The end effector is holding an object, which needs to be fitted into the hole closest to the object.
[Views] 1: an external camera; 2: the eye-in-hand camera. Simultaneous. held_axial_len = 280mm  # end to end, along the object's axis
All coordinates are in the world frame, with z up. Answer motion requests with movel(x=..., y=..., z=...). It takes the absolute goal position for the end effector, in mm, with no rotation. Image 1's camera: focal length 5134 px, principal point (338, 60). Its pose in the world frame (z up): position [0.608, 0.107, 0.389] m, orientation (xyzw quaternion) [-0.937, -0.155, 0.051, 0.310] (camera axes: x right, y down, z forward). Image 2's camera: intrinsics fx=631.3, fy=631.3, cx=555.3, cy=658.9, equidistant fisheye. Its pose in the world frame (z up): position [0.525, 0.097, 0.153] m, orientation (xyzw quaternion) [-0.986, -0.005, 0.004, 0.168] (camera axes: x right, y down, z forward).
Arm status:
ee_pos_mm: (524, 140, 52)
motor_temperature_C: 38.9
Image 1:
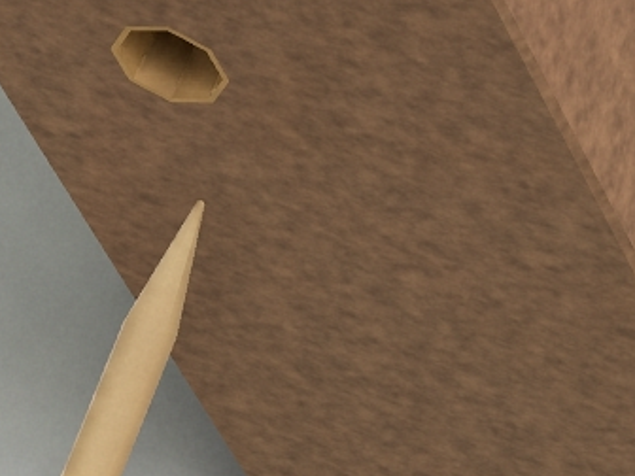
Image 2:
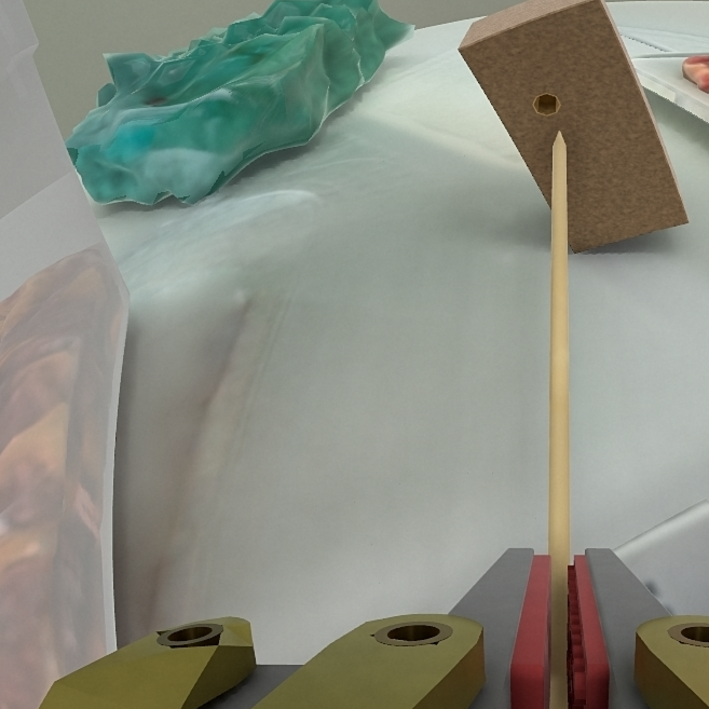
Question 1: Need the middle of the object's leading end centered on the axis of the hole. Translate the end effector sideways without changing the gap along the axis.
movel(x=520, y=140, z=61)
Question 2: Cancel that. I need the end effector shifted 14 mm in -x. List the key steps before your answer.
Now at (524, 140, 52)
Move by (-14, 0, 0)
x: 524 - 14 = 510
y: 140 + 0 = 140
z: 52 + 0 = 52
Answer: movel(x=510, y=140, z=52)
